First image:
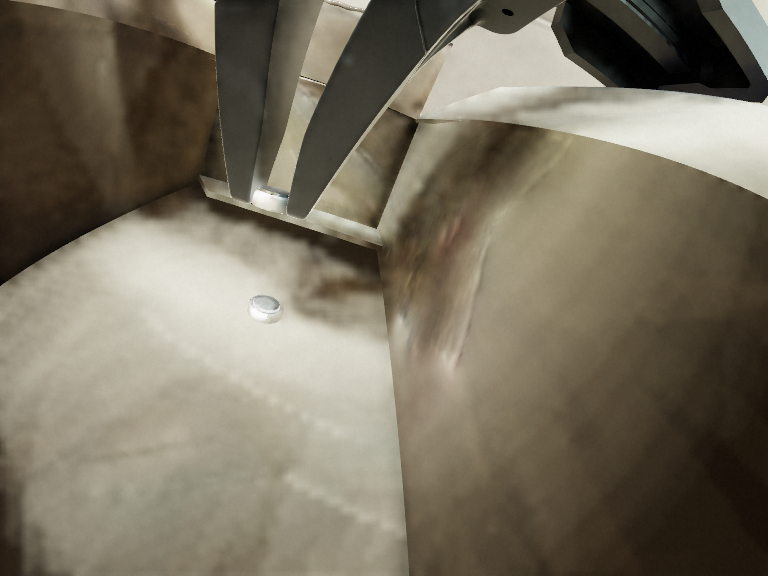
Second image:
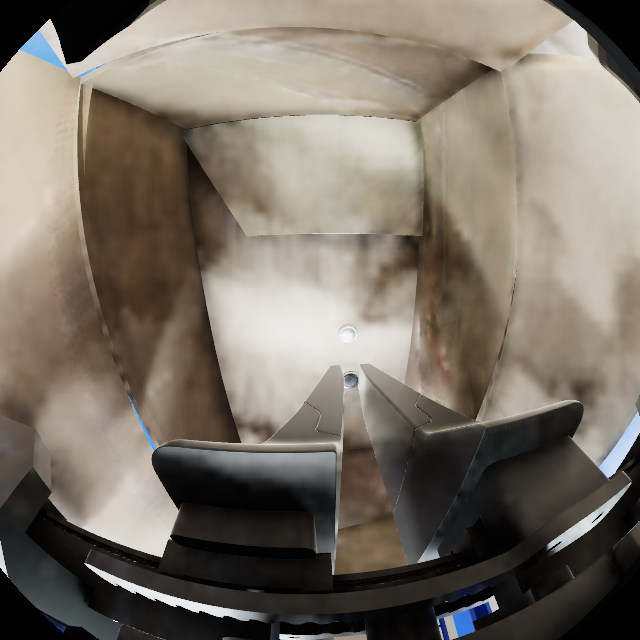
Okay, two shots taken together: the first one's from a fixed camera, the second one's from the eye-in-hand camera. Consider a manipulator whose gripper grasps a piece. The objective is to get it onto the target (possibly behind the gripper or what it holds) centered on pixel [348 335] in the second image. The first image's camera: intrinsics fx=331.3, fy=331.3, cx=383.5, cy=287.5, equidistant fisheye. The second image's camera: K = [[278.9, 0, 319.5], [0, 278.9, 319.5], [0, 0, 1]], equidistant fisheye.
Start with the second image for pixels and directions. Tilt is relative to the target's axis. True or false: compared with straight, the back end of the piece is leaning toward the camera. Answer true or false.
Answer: true
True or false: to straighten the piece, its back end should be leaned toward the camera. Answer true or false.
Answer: false
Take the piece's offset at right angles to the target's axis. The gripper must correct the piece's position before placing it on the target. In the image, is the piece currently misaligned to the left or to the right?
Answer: To the left
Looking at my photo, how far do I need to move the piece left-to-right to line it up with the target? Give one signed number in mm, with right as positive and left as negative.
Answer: +4.1 mm
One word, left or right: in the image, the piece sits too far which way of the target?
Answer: left
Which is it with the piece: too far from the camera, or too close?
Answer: Too far from the camera, 4.7 mm.
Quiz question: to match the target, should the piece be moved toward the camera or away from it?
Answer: Toward it
